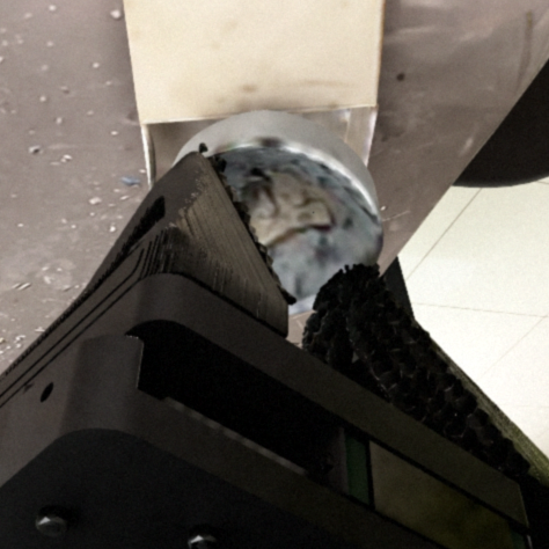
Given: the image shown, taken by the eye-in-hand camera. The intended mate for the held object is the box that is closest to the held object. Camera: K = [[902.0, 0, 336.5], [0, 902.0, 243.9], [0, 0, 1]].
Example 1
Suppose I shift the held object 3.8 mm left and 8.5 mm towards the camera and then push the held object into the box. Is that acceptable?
Not yet. That move goes the wrong way. Swing the held object's rear end 12° right and 11° away from the camera, pivoting on its leading end. Move the held object 3.8 mm left and 8.5 mm away from the camera. Then slide it straight in.
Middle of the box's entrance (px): [259, 188]
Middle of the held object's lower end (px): [277, 196]
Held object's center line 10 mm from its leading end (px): [273, 226]
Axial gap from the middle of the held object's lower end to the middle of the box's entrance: 10.2 mm
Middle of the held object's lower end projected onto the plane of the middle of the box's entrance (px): [271, 163]
